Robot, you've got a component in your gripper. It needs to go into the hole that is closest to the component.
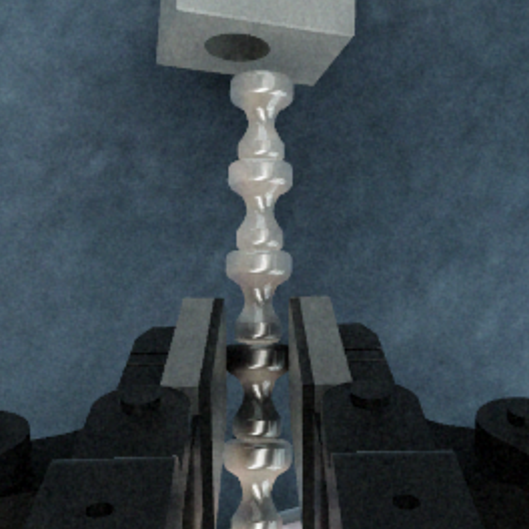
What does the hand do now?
Tilt the component's rear end 5 deg nearer to the camera, pivoting on its leading end. Shift the component 5 mm to the left and 1 mm further from the camera. Then guide it straight in.
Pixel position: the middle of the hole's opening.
(237, 47)
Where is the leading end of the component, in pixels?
(262, 79)
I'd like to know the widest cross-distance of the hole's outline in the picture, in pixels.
66
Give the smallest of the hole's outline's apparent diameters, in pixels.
28
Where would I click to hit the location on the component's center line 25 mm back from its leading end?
(260, 213)
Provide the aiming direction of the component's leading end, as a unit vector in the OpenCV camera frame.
[0.00, -0.98, 0.20]
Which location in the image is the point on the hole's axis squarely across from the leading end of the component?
(235, 79)
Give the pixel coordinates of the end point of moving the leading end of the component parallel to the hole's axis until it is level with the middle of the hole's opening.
(263, 47)
